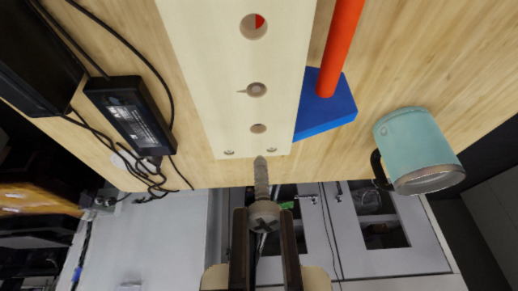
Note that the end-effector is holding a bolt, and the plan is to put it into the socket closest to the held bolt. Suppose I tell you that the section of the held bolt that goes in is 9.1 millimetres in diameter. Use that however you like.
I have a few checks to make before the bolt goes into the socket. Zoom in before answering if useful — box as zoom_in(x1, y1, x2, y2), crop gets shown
zoom_in(170, 70, 310, 210)
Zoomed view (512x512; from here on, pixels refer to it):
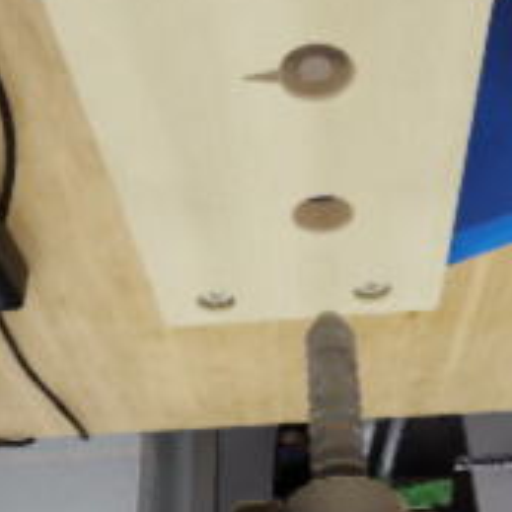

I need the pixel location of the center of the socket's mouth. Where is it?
(322, 215)

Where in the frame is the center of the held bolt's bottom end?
(328, 322)

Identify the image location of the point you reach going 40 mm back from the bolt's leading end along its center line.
(342, 506)

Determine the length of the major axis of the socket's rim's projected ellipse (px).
59 px

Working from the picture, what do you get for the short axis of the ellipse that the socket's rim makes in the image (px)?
35 px

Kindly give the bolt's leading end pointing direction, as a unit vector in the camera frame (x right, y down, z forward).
[-0.05, -0.65, 0.76]

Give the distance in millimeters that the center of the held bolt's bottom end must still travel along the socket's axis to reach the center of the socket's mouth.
27.9 mm

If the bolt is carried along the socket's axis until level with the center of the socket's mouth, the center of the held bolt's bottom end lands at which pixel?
(320, 202)

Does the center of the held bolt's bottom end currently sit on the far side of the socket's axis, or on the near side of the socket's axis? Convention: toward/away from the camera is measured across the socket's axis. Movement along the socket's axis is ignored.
Near side

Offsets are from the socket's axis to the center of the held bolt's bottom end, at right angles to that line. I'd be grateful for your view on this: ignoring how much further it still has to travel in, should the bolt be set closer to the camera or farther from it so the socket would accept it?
farther

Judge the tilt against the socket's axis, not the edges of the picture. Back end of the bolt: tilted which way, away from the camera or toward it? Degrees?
Toward the camera, 17°

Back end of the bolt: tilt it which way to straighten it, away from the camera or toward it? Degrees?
Away from the camera, 17°
